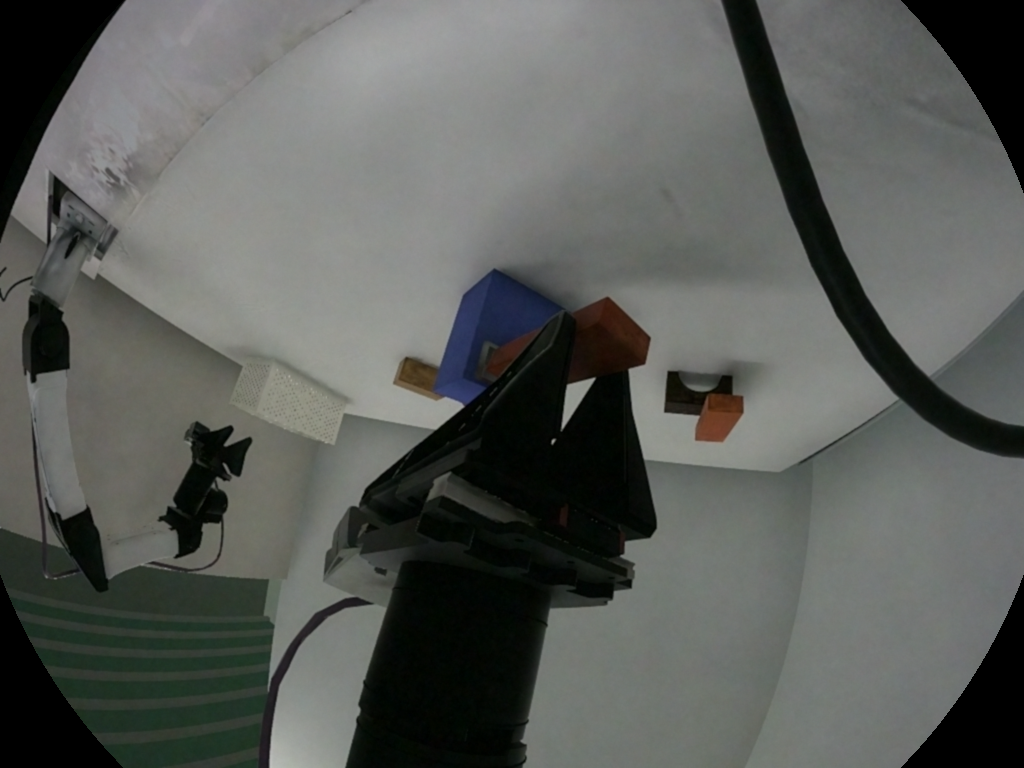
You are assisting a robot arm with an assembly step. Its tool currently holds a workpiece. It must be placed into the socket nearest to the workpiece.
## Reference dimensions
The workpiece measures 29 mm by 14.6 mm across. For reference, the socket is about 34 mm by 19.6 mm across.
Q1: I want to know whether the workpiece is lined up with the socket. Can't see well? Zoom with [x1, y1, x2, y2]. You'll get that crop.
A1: [400, 220, 640, 460]
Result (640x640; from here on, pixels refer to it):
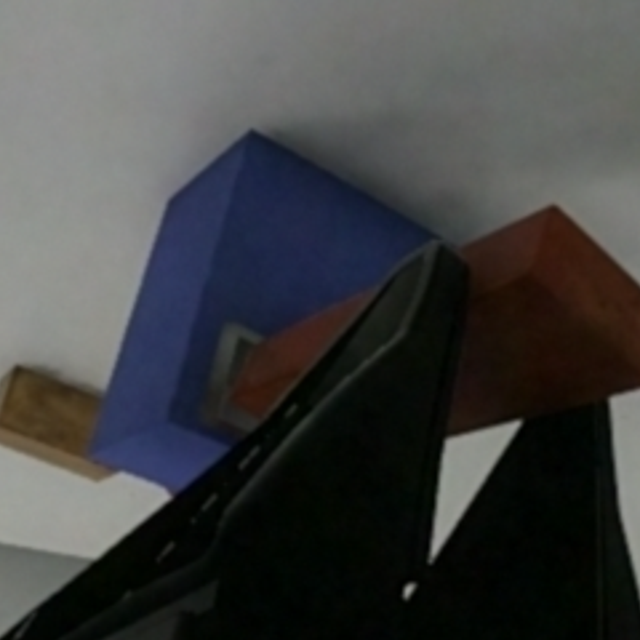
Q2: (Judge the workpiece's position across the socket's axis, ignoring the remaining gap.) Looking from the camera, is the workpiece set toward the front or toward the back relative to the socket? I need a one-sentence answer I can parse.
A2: It is set toward the front.
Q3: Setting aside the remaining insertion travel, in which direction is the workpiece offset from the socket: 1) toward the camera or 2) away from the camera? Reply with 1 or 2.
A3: 1
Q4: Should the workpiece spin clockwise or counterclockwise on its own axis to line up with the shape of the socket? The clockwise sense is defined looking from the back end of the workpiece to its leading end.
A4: Counterclockwise
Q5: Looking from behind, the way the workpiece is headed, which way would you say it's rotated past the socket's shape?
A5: Clockwise.
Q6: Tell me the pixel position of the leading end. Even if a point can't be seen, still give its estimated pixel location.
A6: (291, 408)
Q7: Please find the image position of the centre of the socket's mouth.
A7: (292, 404)
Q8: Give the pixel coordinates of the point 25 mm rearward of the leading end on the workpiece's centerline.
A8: (360, 383)
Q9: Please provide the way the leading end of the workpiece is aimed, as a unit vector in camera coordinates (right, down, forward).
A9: [-0.54, 0.17, 0.83]
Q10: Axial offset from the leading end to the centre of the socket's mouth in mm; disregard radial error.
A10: 4.9 mm
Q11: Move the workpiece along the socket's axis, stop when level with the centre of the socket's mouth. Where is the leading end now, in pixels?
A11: (280, 412)
